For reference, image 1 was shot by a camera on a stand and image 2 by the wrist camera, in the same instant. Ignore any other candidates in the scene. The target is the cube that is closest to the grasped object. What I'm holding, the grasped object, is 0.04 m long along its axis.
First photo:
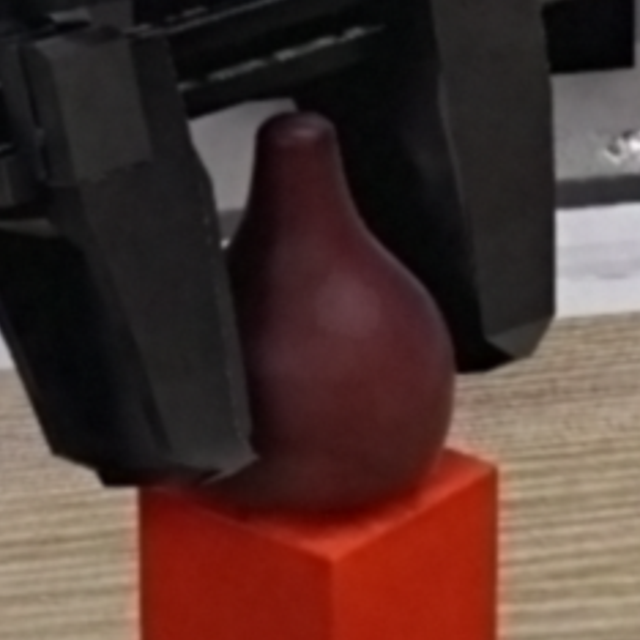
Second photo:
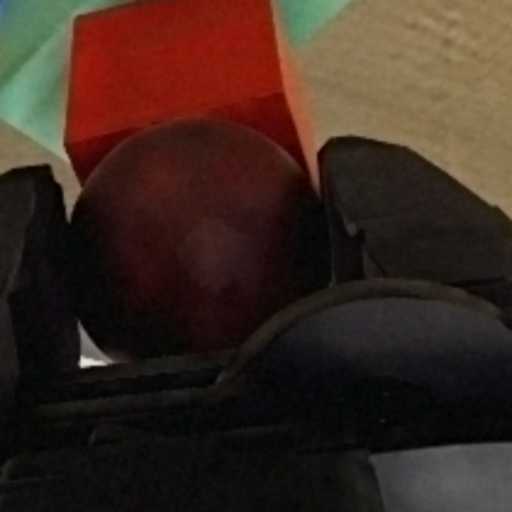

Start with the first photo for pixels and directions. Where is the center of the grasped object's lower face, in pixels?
(310, 461)
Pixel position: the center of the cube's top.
(315, 472)
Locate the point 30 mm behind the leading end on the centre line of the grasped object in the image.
(298, 202)
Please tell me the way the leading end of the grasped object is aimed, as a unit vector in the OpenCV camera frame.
[0.05, 0.92, 0.38]
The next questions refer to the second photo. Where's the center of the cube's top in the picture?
(200, 199)
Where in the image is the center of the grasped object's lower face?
(195, 207)
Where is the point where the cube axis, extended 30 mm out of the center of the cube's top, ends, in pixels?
(210, 383)
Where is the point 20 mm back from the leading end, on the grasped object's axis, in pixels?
(202, 316)
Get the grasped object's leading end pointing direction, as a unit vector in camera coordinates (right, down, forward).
[-0.07, -0.55, 0.83]
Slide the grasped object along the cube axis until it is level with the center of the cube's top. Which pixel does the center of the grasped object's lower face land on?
(195, 199)
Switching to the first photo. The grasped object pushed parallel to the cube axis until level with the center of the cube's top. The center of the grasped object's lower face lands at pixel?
(310, 474)
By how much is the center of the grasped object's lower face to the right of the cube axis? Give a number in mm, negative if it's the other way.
-0.6
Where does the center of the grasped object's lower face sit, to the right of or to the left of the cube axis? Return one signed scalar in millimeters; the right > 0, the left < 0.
-0.6
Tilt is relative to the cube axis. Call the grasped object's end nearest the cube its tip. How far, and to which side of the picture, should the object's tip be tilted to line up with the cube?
2° to the left
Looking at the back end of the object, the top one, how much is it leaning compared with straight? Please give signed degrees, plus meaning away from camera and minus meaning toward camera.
+4°
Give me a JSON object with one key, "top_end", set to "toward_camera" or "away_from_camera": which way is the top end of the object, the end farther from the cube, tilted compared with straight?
{"top_end": "away_from_camera"}
